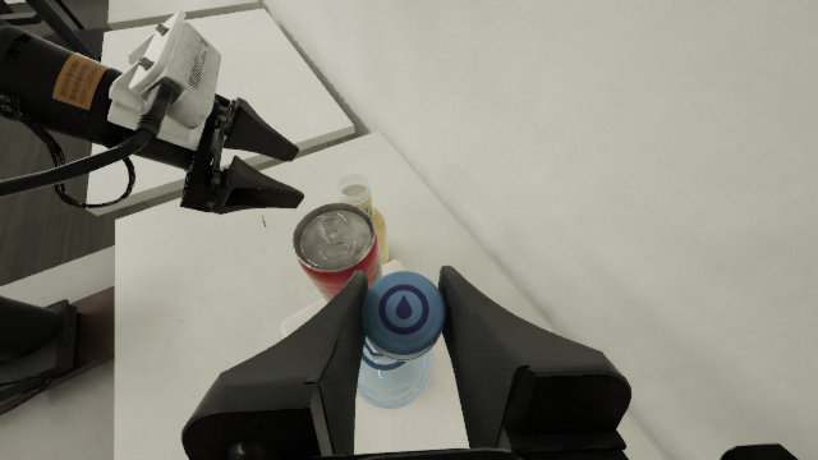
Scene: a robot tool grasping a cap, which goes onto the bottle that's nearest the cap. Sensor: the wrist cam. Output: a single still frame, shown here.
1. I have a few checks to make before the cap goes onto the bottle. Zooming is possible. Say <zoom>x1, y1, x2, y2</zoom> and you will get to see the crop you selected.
<zoom>320, 250, 460, 390</zoom>
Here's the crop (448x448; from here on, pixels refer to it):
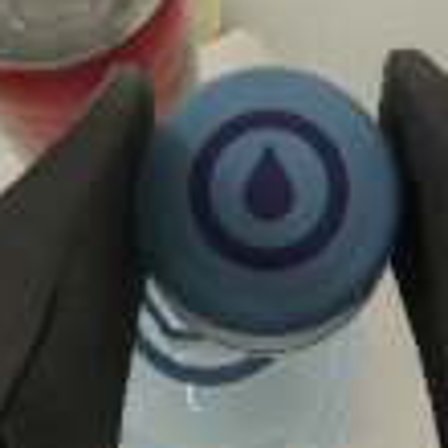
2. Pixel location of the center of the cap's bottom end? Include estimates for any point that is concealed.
[267, 218]
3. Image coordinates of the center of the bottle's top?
[209, 258]
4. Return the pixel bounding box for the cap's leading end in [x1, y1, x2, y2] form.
[143, 100, 390, 356]
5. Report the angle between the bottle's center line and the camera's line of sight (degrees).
13 deg
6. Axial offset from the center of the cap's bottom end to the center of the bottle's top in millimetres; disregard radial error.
Can't tell exactly from nearly end-on: roughly 21 to 36 mm. A side view would settle it.
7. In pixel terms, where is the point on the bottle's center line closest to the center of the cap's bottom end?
[197, 200]
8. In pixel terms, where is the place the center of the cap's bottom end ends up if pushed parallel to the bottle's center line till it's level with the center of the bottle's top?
[265, 273]
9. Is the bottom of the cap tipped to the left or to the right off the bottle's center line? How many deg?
0 deg
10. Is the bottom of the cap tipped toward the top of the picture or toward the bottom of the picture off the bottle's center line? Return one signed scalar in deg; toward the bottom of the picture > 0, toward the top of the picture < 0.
-1
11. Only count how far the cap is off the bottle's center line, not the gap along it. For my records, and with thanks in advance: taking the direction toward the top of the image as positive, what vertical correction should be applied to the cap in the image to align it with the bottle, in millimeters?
+2.1 mm
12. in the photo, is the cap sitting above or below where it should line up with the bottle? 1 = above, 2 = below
2
